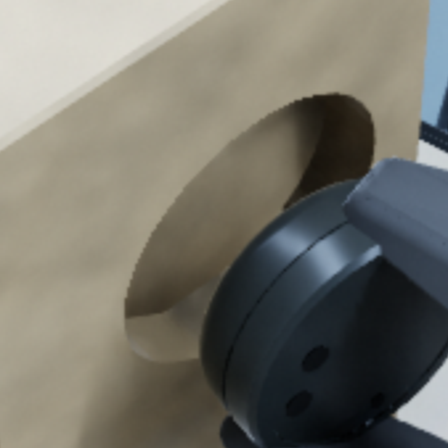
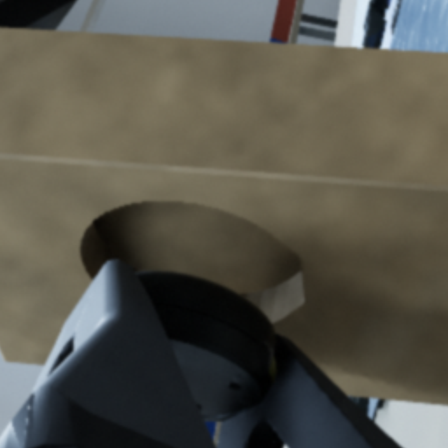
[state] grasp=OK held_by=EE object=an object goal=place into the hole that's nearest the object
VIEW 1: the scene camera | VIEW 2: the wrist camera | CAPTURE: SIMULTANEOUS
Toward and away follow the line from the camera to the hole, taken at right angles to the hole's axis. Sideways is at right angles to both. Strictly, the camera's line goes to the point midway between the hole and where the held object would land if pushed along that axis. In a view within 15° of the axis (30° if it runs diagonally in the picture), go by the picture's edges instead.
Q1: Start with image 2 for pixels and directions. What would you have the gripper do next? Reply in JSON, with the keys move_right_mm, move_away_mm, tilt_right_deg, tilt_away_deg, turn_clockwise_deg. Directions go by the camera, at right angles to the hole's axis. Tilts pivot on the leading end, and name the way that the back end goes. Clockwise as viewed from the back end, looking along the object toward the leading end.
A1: {"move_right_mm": -0.4, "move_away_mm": 0.2, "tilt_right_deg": 2, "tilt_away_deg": -6, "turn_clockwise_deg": 0}
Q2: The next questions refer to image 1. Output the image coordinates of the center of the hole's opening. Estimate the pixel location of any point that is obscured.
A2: [252, 232]
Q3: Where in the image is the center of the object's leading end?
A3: [294, 270]
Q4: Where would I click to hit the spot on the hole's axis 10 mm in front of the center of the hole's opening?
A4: [318, 290]
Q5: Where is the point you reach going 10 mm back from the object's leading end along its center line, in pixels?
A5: [354, 331]
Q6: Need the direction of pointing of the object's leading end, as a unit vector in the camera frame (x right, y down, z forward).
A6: [-0.59, -0.58, 0.56]
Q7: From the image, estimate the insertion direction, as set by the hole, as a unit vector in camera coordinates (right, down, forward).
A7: [-0.67, -0.57, 0.48]
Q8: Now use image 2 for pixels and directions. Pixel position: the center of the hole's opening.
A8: [193, 271]
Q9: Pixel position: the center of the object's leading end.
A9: [188, 305]
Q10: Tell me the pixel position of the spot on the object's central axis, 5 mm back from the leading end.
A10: [181, 334]
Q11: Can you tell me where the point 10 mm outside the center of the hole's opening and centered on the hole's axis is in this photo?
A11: [181, 325]
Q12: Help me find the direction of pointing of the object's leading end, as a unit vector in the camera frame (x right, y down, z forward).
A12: [0.21, -0.87, 0.45]
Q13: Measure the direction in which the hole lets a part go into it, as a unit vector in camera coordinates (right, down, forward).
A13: [0.17, -0.82, 0.54]
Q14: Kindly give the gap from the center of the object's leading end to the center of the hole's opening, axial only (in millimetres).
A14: 6.3 mm
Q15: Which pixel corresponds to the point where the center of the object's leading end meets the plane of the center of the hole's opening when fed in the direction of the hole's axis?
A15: [196, 271]
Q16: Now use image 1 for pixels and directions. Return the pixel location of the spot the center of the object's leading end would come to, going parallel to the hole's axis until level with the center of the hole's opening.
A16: [253, 234]
